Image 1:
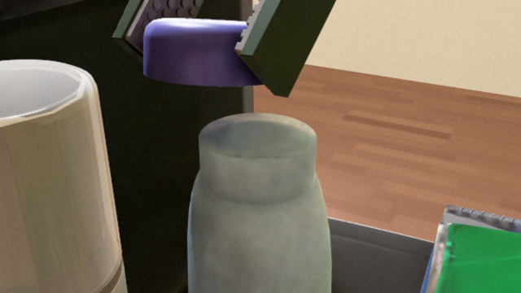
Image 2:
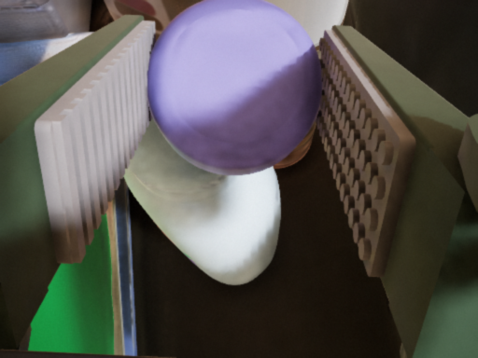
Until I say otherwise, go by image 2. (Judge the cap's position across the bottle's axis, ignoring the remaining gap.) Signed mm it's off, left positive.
-16.8 mm
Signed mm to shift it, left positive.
16.8 mm
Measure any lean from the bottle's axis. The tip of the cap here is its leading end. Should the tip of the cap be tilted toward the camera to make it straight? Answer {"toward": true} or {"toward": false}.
{"toward": true}
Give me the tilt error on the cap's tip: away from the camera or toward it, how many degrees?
Away from the camera, 12°
